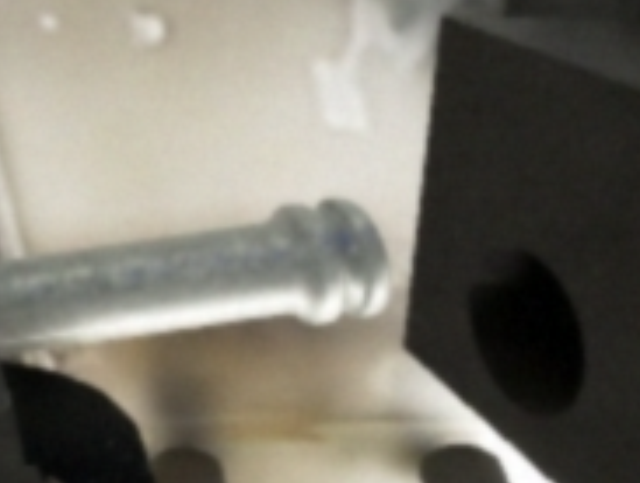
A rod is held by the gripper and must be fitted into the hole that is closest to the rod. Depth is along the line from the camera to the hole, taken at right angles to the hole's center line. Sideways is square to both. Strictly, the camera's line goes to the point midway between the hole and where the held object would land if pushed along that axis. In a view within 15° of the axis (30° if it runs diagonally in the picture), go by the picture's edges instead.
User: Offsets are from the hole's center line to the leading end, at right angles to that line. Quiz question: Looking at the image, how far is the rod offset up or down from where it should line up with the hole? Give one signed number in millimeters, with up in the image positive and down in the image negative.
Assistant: +8.9 mm
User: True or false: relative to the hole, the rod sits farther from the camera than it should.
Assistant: True
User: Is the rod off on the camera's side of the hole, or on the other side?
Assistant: the other side
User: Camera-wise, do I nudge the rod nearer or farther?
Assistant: nearer
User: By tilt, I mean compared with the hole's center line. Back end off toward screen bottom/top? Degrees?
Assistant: Toward screen bottom, 8°
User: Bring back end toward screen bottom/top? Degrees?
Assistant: Toward screen top, 8°
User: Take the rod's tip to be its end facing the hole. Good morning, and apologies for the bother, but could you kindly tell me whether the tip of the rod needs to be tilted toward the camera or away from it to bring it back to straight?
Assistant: Away
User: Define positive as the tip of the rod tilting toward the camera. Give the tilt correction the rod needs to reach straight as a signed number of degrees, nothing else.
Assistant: -5
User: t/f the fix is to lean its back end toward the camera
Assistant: true
